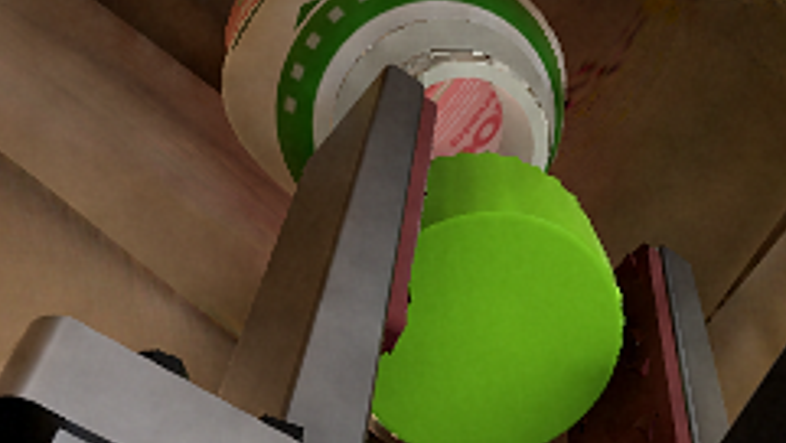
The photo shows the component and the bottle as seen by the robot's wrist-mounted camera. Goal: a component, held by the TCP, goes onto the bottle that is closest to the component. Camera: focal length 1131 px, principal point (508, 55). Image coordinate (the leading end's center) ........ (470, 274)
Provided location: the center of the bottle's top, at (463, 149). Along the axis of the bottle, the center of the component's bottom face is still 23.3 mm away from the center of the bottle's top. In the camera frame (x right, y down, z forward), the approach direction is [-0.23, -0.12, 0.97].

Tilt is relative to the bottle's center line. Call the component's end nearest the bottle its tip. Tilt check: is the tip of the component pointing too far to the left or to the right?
right
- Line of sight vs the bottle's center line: 16°
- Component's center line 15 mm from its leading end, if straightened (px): (497, 316)
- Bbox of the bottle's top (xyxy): [375, 62, 547, 235]
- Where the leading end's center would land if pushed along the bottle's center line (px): (437, 223)
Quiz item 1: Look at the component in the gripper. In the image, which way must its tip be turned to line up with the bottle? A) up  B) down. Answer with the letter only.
B
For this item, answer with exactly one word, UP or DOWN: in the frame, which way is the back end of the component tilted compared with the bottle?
DOWN
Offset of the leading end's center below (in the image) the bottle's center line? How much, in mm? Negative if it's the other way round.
10.4
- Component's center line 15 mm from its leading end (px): (486, 334)
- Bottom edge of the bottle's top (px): (463, 236)
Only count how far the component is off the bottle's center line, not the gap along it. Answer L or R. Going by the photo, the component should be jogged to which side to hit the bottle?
R
